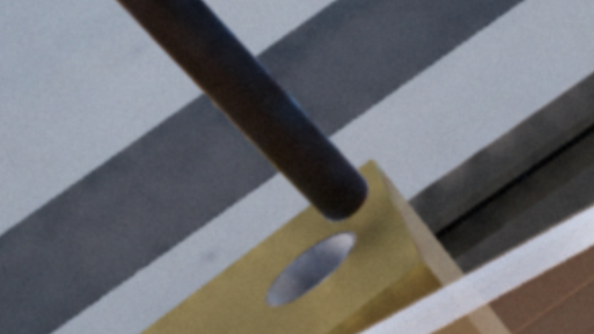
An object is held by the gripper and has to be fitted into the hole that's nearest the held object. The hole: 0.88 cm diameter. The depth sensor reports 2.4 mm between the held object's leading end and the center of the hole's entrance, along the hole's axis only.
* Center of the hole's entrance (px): (310, 268)
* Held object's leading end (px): (353, 208)
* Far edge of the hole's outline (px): (300, 255)
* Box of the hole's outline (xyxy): [268, 234, 352, 303]
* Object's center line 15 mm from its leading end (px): (238, 85)
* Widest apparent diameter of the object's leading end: 57 px
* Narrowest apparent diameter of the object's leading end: 18 px
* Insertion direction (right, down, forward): [0.58, 0.76, 0.29]
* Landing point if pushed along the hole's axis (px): (370, 229)
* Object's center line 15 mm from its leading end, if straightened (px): (249, 76)
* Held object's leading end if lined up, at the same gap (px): (293, 247)
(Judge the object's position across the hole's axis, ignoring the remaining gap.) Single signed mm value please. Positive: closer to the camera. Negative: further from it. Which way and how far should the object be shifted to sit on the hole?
-1.8
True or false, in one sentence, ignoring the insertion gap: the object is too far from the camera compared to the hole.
False, it is not too far from the camera.
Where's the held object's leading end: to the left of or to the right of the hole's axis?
Right
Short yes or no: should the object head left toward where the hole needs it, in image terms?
Yes
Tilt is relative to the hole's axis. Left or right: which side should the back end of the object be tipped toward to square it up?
Right
